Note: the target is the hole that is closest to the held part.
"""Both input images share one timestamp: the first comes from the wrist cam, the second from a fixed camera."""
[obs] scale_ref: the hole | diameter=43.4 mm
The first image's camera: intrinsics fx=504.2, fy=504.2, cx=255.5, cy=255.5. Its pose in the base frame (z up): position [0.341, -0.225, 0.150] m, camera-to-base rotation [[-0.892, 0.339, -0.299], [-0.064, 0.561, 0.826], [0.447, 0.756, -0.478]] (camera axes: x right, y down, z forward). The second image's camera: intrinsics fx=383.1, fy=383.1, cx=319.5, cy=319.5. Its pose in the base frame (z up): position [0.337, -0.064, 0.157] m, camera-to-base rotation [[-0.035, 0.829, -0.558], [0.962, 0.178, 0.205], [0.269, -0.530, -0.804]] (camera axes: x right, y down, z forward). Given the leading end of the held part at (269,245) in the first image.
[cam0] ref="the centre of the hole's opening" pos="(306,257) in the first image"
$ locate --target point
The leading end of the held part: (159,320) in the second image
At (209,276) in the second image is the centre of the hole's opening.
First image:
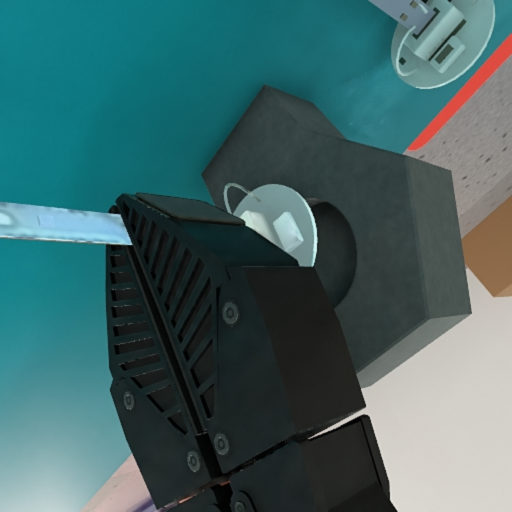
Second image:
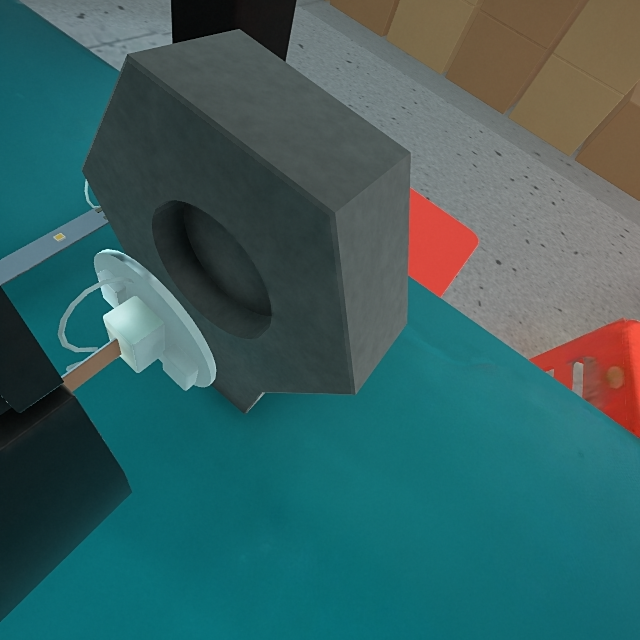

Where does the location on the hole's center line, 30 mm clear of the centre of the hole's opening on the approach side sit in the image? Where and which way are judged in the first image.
(247,255)
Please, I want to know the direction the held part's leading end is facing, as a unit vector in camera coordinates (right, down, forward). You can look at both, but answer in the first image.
[0.70, 0.08, 0.71]
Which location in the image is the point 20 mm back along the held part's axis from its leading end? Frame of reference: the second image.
(87,371)
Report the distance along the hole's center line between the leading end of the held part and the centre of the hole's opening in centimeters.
1.7 cm
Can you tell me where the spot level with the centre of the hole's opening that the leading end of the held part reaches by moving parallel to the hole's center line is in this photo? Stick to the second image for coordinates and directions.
(207,285)
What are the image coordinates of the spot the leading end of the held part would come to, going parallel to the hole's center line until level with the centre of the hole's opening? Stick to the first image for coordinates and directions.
(301,247)
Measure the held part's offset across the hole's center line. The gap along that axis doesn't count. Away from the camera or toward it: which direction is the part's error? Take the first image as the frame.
Away from the camera.
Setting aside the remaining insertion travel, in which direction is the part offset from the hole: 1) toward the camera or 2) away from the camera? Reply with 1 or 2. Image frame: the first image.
2
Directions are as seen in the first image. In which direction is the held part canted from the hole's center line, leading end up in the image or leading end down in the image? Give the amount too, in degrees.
Down, 2.9°
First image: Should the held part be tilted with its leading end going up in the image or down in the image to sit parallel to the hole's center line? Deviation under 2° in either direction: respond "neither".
Up
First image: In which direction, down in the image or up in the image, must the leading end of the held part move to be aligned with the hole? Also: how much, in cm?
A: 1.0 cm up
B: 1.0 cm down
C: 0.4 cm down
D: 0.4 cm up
C
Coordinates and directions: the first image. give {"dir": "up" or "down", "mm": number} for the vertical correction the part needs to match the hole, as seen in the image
{"dir": "down", "mm": 4}
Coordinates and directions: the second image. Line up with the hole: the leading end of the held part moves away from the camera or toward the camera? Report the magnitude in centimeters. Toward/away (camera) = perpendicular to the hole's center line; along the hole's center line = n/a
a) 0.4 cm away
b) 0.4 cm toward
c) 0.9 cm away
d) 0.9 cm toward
b
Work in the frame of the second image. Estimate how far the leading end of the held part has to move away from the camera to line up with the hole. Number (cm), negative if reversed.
-0.4
